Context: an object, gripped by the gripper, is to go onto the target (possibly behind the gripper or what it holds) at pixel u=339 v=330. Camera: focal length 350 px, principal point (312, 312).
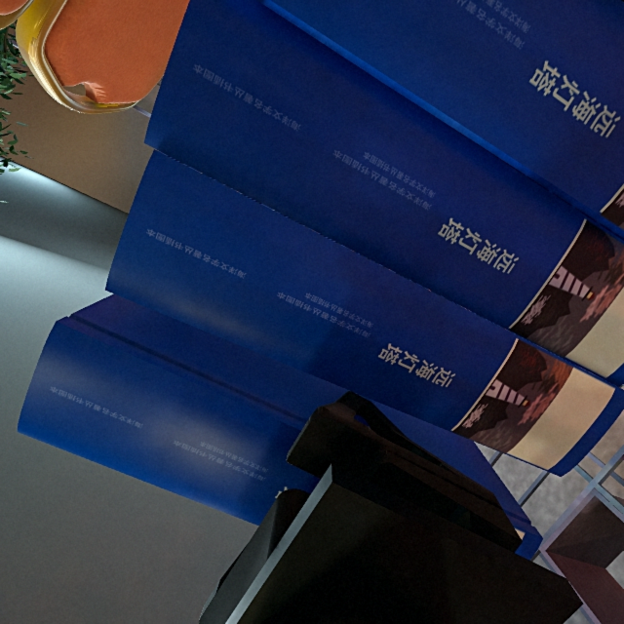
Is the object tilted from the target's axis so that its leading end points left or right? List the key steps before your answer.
Leading end at (320, 359)
30 mm back along its center line: (297, 399)
If it were straight, that would be at (298, 399)
The difference has a component of 1.3 px left
At about 1.64 px/mm, that's 1.3 / 1.64 = 0.8 mm
Its tail end leans asin(0.8 / 30) = 2° that way, so its leading end points right
So: Right
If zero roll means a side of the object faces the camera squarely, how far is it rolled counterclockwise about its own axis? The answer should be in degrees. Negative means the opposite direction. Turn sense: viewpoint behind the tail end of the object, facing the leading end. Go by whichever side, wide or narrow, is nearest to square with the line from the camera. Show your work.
Across its leading end, its midline runs from (150, 276) to (465, 430)
Square to the camera, that would run from (173, 270) to (481, 457)
So it's rolled about 15° clockwise
So: -15
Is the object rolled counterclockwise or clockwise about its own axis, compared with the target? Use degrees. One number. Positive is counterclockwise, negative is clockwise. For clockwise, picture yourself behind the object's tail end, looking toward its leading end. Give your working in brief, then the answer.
Across its leading end, its midline runs from (150, 276) to (465, 430)
Matched to the target, that would run from (144, 279) to (460, 422)
So it's rolled about 4° counterclockwise
So: +4
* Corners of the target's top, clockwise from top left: (102, 290), (199, 236), (430, 345), (562, 478)
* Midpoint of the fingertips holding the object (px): (335, 438)
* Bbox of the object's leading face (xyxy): [54, 256, 543, 539]
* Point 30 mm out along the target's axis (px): (317, 370)
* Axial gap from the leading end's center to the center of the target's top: 18.4 mm
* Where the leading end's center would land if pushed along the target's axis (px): (335, 333)
